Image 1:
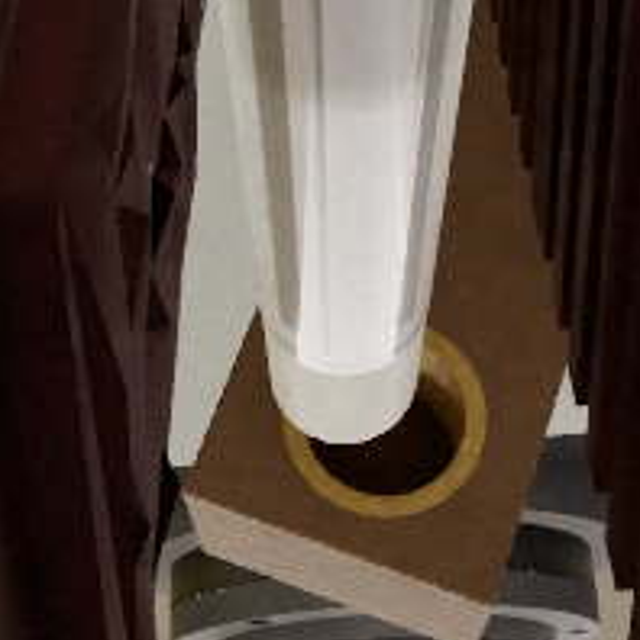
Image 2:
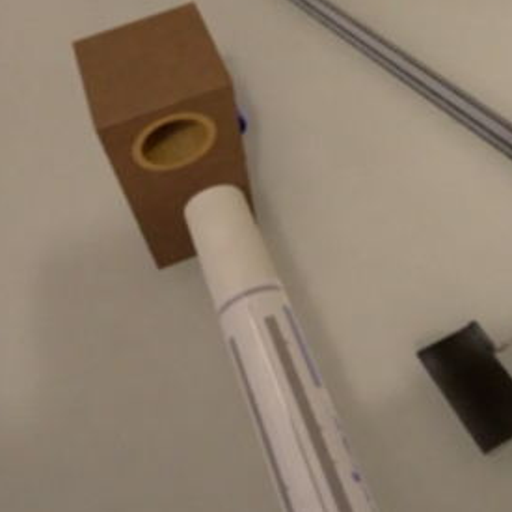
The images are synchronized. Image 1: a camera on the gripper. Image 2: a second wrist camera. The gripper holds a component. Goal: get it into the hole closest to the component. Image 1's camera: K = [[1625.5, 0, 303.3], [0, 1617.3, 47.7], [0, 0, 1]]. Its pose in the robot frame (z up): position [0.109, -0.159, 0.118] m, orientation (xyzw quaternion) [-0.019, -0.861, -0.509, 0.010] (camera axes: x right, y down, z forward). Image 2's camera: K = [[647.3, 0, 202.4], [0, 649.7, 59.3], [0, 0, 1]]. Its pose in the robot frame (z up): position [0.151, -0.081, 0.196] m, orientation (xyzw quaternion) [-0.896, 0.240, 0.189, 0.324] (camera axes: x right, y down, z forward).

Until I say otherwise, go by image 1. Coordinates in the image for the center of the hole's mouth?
[384, 414]
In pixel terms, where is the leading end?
[343, 373]
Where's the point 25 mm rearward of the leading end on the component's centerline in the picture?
[344, 287]
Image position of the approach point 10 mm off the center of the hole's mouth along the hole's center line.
[386, 387]
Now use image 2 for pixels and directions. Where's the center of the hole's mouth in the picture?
[174, 142]
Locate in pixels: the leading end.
[212, 202]
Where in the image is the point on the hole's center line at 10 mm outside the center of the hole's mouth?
[186, 172]
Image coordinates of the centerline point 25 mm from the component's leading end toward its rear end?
[250, 301]
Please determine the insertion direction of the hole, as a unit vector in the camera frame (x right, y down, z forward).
[-0.31, -0.68, 0.67]
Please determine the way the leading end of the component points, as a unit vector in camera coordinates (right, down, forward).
[-0.30, -0.67, 0.68]
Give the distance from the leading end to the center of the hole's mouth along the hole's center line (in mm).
22.9
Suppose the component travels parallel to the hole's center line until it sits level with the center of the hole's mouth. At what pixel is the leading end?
[184, 129]
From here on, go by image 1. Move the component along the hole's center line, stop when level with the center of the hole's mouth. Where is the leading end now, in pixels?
[344, 435]
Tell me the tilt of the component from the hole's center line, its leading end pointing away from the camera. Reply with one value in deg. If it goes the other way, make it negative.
1
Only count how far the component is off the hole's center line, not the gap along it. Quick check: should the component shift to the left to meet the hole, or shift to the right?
It should shift to the right.
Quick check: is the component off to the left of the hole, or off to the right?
It's off to the left.
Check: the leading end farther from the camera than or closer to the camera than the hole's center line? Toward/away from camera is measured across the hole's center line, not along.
Closer
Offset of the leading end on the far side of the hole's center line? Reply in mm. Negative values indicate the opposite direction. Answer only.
-2.7
